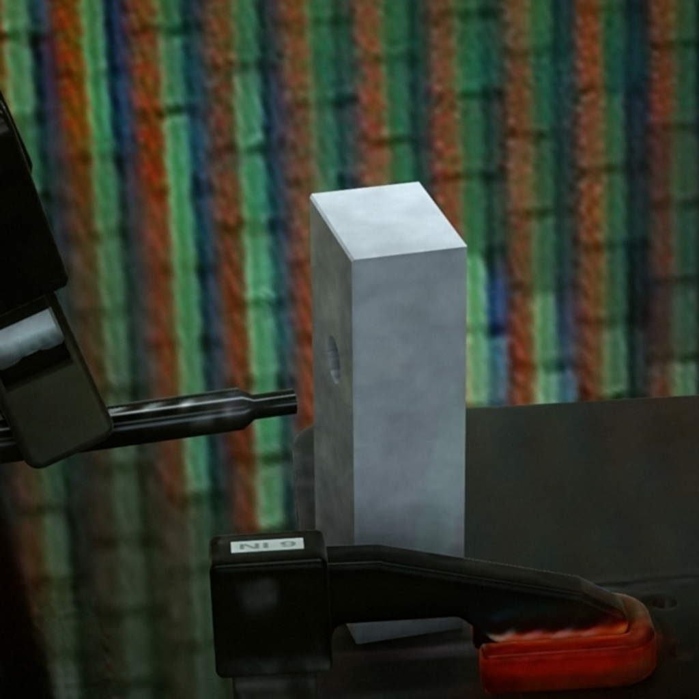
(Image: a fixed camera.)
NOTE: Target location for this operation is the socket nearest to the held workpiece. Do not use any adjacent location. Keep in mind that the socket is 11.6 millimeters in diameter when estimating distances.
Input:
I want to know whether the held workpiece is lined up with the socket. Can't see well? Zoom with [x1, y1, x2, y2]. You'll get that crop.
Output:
[150, 260, 420, 530]
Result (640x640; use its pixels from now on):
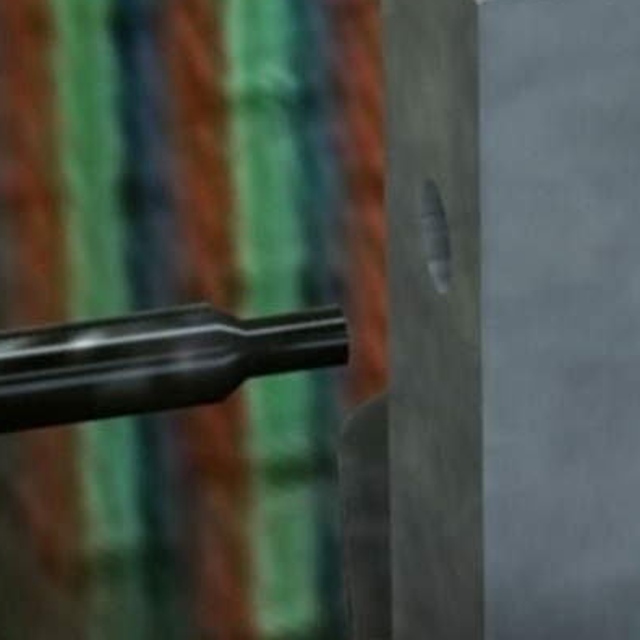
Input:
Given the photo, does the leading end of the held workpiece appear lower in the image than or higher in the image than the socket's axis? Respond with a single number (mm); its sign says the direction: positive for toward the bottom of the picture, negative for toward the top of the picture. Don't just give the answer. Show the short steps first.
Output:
Leading end at [341, 335], socket at [436, 236]
Gap along the axis ≈ 10.9 mm
Pushed straight in, it lands at [448, 321]
Its miss has a component of 86.1 px toward the bottom of the picture
Scale that way ≈ 10.08 px/mm
Offset = 86.1 / 10.08 = 8.5 mm
Answer: 8.5
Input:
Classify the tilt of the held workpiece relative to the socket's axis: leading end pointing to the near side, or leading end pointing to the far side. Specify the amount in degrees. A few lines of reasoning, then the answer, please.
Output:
If it were straight, the held workpiece would be seen about 78° from end-on
It's seen about 78° from end-on
Its back end leans 78 - 78 = 0°
Answer: 0°
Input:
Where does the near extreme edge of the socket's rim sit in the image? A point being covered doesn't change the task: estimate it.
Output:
[448, 234]
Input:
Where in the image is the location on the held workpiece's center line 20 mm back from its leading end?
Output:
[144, 362]
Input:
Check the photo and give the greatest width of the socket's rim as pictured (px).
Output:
117
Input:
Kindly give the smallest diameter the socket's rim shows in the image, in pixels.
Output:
26
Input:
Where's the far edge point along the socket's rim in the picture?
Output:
[423, 238]
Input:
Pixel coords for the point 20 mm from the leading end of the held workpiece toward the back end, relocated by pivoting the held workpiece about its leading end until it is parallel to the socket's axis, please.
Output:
[143, 361]
